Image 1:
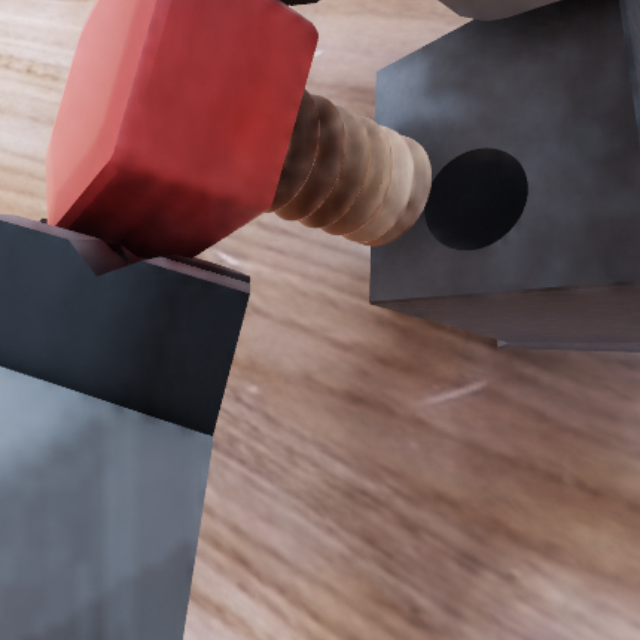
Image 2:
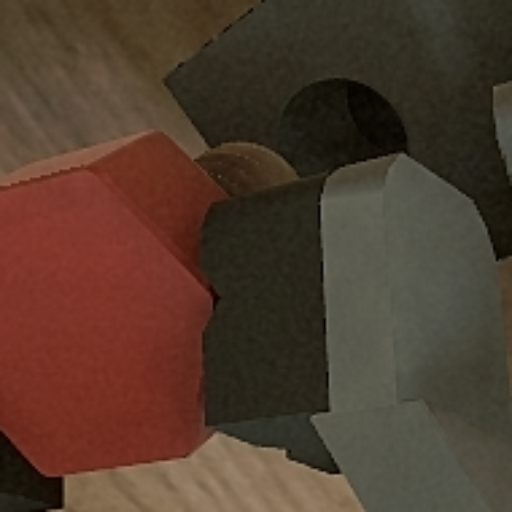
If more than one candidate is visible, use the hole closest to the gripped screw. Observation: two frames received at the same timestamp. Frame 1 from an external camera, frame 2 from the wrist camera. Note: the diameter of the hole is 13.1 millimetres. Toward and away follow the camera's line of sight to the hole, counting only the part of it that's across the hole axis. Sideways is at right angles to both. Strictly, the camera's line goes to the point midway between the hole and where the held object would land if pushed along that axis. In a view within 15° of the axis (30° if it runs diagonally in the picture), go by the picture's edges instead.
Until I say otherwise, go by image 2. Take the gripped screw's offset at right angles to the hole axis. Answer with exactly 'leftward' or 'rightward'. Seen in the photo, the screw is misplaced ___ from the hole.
leftward

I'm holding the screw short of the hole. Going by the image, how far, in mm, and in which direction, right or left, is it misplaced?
3 mm, left

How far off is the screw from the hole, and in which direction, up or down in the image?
2 mm down

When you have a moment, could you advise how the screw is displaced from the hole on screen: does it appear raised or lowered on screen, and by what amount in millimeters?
Lowered, 2 mm

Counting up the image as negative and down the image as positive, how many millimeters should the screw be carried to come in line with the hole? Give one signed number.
-2 mm

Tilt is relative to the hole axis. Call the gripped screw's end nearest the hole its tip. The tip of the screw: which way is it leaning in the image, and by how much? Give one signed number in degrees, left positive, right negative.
-2°
